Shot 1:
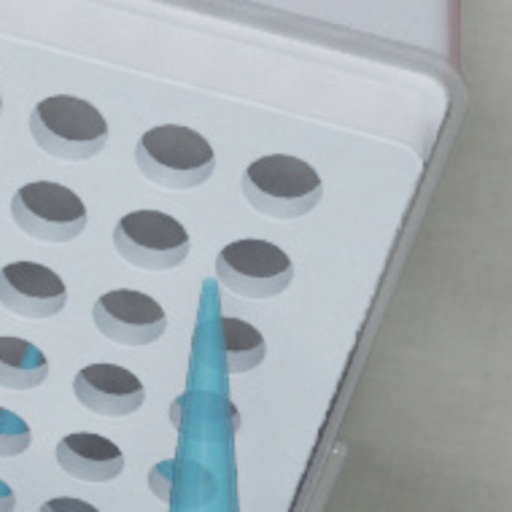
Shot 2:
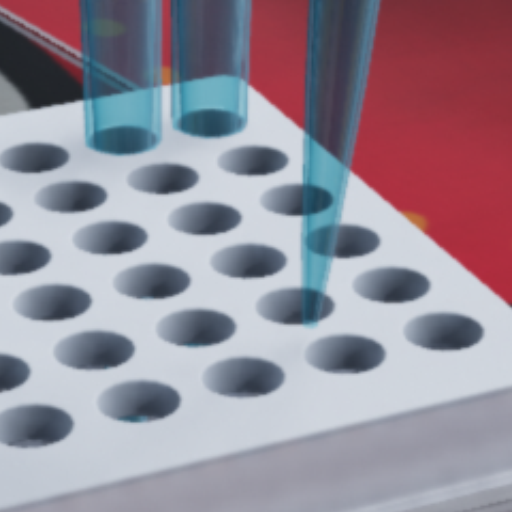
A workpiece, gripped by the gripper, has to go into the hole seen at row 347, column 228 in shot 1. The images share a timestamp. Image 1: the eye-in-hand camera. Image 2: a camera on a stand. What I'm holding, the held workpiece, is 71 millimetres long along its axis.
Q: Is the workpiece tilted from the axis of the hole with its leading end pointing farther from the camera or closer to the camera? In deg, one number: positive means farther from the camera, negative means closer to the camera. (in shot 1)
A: +1
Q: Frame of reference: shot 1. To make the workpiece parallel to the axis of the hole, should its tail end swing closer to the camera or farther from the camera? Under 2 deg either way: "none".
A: none
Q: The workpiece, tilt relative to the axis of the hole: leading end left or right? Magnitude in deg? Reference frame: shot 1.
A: left, 6 deg
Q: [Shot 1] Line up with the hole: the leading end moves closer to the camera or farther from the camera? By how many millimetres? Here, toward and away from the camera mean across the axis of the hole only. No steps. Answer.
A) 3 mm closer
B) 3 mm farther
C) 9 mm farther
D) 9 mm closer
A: C
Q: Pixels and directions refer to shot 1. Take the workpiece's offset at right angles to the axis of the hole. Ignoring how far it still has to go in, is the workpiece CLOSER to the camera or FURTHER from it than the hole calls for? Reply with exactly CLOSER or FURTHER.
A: CLOSER
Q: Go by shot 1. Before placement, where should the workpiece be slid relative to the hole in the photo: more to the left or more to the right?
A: It should be slid more to the right.
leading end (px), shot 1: (210, 282)
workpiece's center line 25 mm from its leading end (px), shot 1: (205, 460)
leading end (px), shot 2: (310, 324)
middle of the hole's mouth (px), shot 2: (242, 376)
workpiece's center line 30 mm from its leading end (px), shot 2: (339, 41)
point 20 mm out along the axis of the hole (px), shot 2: (242, 180)
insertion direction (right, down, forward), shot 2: [0.00, 0.88, 0.48]
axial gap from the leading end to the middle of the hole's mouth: 2 mm
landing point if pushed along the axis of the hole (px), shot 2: (309, 339)
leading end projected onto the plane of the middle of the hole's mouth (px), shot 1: (212, 273)
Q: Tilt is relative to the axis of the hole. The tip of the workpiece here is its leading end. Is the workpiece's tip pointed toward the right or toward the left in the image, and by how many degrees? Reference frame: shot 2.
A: Toward the left, 4°
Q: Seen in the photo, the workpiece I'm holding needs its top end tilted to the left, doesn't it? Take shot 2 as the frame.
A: Yes
